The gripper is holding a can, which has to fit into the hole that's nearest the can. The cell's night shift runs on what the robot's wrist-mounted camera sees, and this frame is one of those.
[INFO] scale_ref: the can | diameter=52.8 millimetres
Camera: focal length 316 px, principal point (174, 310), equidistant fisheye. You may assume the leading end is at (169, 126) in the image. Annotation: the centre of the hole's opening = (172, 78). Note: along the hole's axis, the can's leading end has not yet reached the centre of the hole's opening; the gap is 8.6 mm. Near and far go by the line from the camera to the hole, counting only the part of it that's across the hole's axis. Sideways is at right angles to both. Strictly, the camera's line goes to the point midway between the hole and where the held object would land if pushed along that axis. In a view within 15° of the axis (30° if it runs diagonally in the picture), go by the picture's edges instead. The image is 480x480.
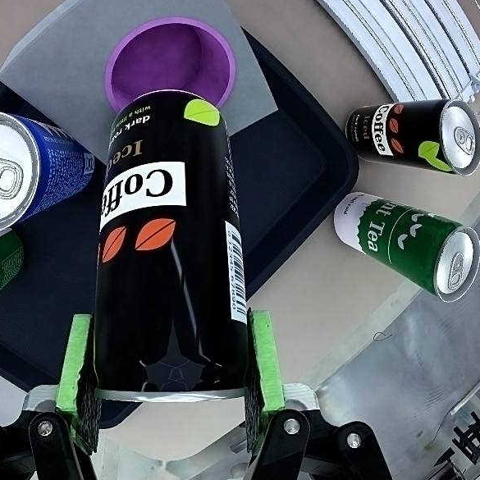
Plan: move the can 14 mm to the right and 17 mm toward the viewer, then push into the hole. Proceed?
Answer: No. Swing the can's back end 20.1 degrees to the right and 6.5 degrees toward the viewer, pivoting on its leading end. Then make that move, and slide it straight in.
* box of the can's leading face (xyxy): [118, 88, 220, 156]
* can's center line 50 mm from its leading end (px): (169, 216)
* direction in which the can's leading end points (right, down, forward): [-0.01, -0.98, 0.21]
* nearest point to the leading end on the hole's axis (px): (178, 85)
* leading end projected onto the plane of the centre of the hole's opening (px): (164, 118)
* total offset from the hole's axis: 22 mm
